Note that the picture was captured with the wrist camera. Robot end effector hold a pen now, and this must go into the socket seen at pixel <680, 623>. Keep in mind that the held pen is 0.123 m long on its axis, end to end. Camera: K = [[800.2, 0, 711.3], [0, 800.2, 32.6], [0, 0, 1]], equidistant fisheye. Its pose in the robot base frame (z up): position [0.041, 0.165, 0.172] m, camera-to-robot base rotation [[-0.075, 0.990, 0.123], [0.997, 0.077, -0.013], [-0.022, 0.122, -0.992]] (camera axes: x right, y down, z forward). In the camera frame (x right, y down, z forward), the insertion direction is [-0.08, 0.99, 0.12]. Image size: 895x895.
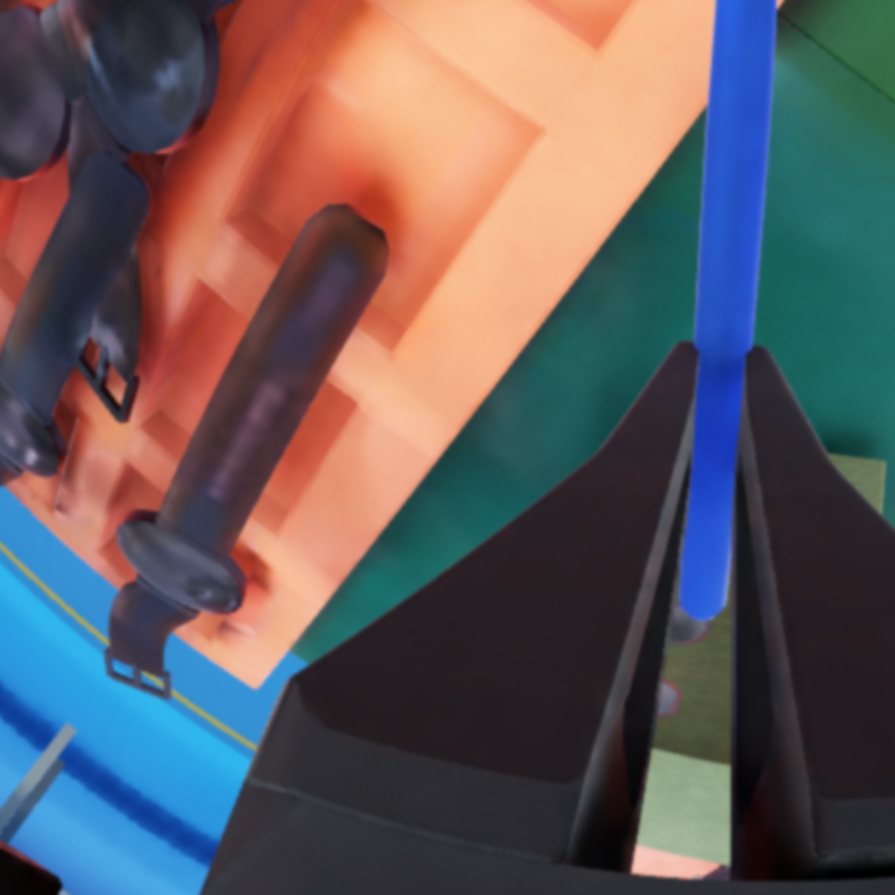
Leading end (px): (701, 609)
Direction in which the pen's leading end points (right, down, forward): [-0.06, 0.99, 0.15]
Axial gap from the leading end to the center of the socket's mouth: 15.2 mm
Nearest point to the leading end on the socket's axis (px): (685, 571)
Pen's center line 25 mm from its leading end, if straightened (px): (713, 504)
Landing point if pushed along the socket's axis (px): (695, 660)

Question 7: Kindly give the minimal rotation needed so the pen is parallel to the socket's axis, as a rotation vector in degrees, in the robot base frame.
[0, -2, -1]

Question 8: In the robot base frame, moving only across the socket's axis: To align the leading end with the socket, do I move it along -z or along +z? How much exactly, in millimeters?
9.3 mm -z

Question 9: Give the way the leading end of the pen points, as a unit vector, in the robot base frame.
[1.00, 0.02, -0.03]

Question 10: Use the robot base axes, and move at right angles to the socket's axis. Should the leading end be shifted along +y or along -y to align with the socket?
-y

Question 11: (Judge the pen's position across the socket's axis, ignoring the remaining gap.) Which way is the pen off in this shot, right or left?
It's off to the right.

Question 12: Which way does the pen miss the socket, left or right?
right

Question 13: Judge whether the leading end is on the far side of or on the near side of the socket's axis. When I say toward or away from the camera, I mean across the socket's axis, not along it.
Near side

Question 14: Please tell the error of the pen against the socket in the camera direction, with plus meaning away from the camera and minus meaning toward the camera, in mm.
-9.2 mm

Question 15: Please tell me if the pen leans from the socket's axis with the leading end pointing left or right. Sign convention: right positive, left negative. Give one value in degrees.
1

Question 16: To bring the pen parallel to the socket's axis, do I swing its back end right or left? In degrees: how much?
1 degree right

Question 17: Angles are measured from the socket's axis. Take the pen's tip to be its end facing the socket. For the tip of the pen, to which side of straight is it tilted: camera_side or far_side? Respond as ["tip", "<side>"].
["tip", "far_side"]
